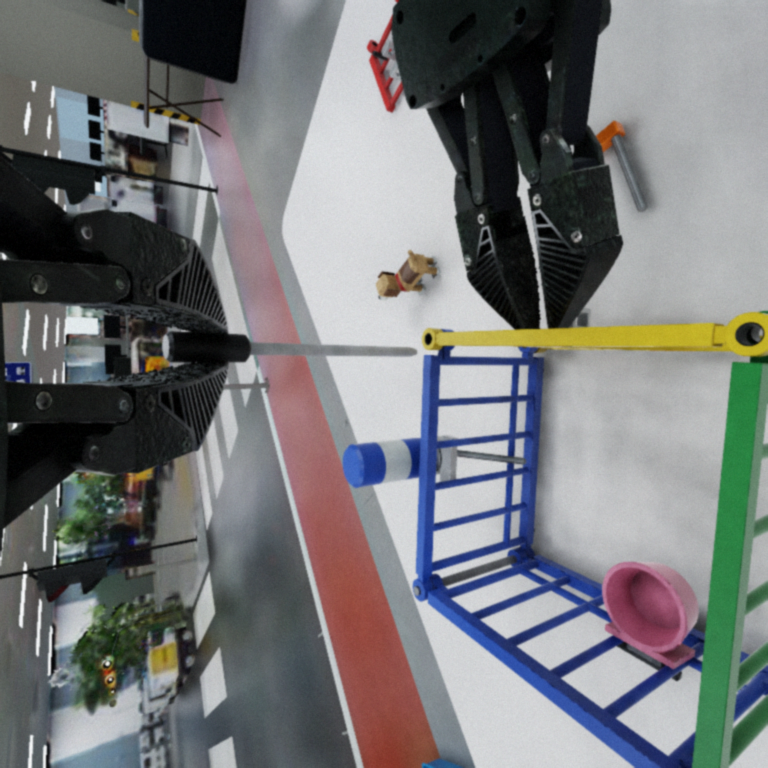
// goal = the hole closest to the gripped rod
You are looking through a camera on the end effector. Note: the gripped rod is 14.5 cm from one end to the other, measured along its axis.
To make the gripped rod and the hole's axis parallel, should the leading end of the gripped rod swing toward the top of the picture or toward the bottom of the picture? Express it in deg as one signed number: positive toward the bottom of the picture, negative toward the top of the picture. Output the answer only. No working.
0
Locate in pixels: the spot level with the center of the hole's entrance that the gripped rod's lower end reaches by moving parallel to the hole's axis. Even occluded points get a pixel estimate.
(426, 352)
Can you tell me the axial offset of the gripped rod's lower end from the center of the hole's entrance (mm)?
8
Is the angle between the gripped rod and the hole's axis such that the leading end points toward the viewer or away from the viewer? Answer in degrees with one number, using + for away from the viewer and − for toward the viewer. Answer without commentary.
9
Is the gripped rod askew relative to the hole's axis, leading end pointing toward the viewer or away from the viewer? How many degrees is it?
9° away
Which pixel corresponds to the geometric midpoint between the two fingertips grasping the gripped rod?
(213, 347)
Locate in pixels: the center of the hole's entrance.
(428, 339)
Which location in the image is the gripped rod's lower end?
(415, 352)
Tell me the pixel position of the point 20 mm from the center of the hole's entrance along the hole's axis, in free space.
(401, 337)
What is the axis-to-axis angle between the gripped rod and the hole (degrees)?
9
